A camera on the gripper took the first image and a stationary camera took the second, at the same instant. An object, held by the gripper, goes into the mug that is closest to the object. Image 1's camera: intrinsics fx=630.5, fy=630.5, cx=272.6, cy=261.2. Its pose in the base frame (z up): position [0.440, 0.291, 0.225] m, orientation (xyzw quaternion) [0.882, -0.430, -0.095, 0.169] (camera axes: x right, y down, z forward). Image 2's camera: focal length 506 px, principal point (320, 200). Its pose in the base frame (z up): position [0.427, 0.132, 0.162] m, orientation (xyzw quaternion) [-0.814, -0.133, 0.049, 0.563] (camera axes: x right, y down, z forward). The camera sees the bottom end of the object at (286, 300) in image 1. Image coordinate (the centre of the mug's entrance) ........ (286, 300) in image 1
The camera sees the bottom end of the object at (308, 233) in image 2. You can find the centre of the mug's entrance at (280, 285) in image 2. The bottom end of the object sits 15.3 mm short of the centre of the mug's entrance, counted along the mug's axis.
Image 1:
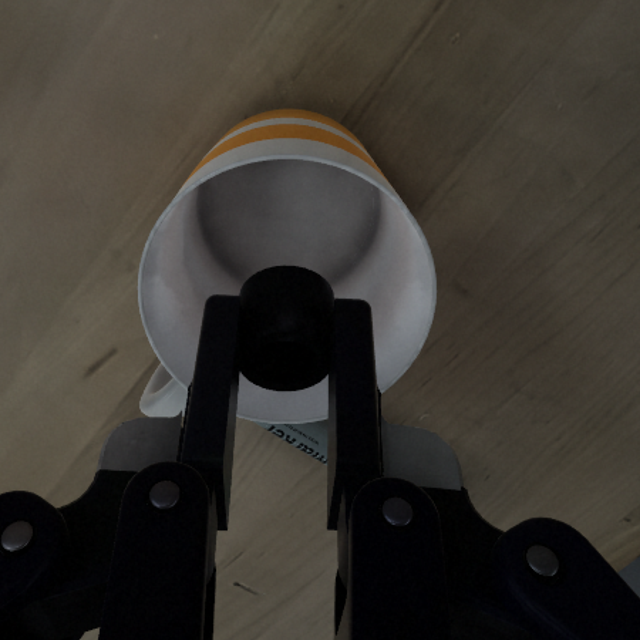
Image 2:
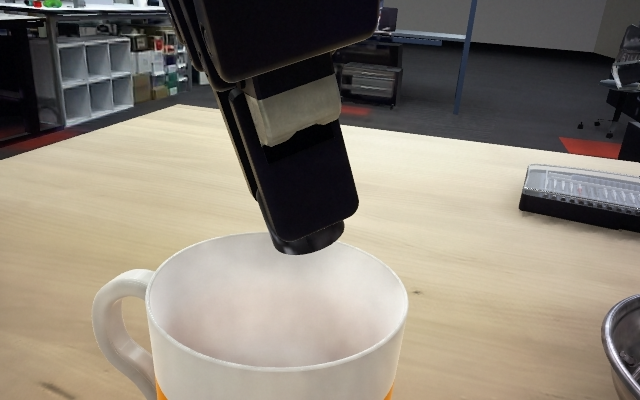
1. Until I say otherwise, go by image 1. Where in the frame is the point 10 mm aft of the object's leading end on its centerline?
(285, 335)
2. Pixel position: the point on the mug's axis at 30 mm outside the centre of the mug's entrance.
(285, 367)
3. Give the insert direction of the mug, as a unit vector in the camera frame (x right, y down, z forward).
[0.02, -0.38, 0.93]
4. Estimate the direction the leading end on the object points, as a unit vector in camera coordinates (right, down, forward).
[0.04, -0.67, 0.74]
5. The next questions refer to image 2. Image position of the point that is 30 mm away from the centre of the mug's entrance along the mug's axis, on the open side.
(284, 184)
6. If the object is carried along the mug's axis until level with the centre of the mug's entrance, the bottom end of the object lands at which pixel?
(305, 281)
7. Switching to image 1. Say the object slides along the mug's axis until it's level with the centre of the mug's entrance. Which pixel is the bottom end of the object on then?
(286, 272)
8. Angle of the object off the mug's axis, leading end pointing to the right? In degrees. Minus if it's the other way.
+1
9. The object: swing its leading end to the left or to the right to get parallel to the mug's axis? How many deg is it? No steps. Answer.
Left, 1°
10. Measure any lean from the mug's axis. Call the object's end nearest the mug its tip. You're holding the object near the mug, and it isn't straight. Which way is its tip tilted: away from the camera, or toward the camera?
toward
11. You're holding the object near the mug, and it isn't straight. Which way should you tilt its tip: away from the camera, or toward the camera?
away
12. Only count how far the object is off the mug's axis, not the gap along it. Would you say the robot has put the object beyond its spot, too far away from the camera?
No
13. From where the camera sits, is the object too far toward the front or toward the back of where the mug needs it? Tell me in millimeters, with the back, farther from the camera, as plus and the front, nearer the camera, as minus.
-7.6 mm
